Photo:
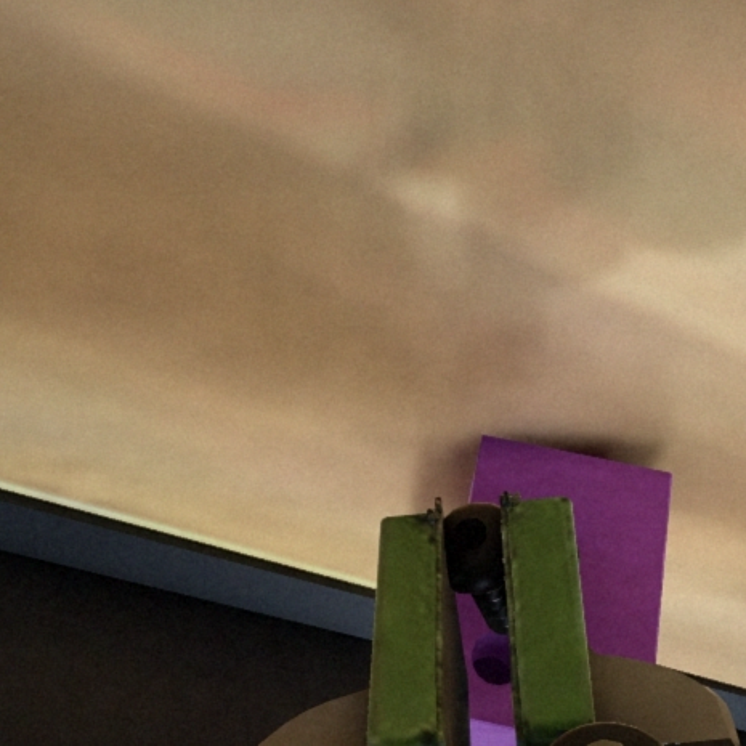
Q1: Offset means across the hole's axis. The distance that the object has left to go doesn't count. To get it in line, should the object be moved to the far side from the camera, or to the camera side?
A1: To the far side from the camera, 2.9 mm.
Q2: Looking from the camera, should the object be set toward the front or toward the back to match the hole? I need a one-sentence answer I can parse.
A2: It should be set toward the back.
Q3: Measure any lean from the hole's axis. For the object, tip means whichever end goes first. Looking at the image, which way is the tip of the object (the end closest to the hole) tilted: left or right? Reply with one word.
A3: right
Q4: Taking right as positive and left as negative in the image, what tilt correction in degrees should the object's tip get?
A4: -21°
